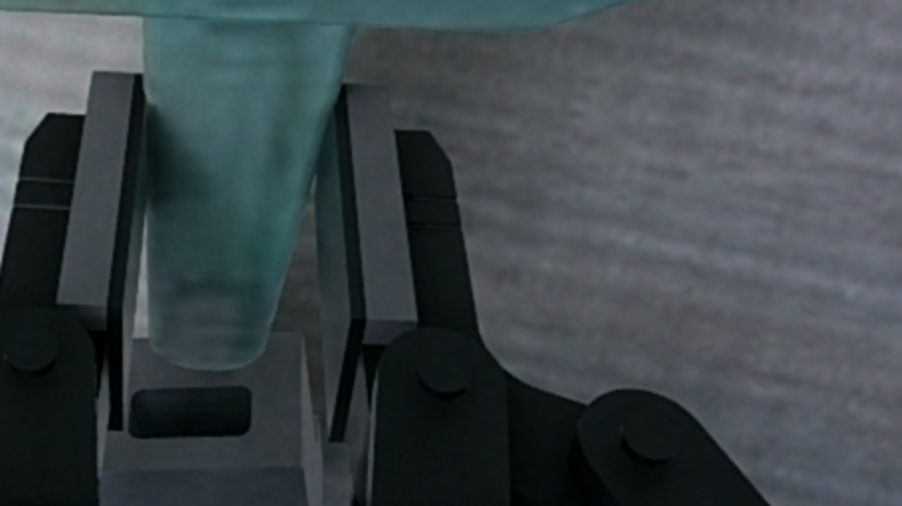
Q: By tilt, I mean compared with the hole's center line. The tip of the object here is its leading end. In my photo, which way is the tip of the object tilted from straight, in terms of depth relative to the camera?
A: Away from the camera
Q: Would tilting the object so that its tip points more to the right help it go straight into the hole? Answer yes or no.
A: yes
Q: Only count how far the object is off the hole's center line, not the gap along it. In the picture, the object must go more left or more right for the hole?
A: More left
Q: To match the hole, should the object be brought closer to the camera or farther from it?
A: Farther
